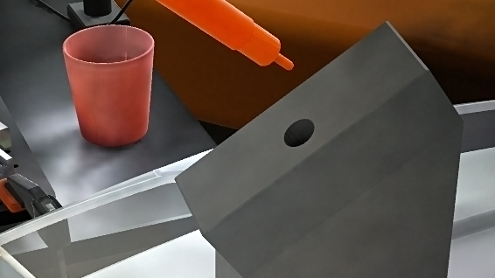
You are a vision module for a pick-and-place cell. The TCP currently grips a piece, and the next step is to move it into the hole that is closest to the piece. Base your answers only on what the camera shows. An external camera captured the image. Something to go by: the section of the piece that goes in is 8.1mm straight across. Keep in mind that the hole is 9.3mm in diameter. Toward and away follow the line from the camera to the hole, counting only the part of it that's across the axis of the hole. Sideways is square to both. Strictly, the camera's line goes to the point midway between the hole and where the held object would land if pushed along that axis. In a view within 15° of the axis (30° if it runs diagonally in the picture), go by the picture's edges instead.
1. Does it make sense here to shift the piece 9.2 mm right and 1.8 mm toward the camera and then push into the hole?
No. That move goes the wrong way. Swing the piece's rear end 14° right and 3° away from the camera, pivoting on its leading end. Shift the piece 9.2 mm left and 1.8 mm toward the camera. Then guide it straight in.
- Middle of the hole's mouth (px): (299, 132)
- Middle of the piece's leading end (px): (291, 67)
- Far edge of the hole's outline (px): (292, 123)
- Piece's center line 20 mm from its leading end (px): (241, 33)
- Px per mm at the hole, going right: 3.7
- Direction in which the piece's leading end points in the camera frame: [0.69, 0.37, 0.62]
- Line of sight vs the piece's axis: 50°
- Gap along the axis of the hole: 17.8 mm
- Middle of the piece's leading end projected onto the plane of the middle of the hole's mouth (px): (323, 108)
